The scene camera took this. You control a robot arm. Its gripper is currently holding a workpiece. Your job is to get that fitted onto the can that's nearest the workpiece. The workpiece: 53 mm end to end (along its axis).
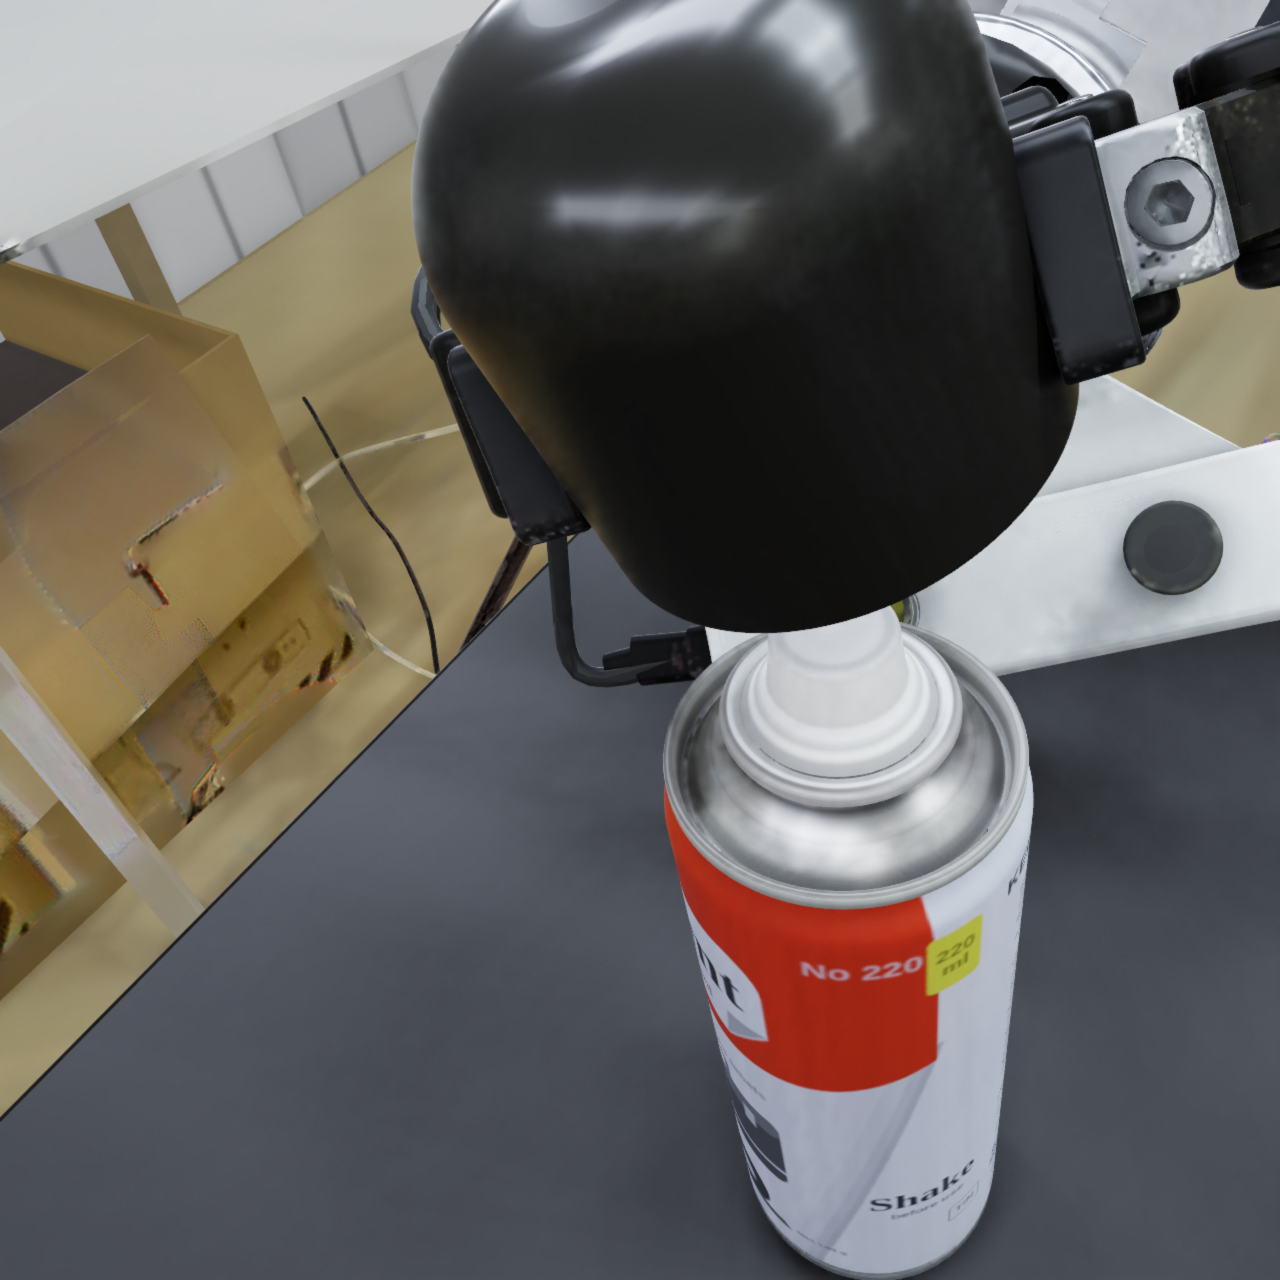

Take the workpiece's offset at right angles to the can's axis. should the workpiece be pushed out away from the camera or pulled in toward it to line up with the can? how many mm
pushed out away from the camera, 2 mm
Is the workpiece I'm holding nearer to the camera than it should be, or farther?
It's nearer than it should be.
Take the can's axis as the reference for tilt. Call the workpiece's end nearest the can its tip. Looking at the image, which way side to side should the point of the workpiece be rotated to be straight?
Left
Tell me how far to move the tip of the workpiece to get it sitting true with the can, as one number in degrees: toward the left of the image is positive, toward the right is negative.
17°
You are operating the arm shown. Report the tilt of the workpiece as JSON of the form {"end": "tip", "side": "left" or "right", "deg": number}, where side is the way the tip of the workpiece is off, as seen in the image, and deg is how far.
{"end": "tip", "side": "right", "deg": 17}
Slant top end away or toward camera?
away
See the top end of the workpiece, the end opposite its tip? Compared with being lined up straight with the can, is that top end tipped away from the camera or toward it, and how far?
Toward the camera, 5 degrees.
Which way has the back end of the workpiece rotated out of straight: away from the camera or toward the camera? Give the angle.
Toward the camera, 5°
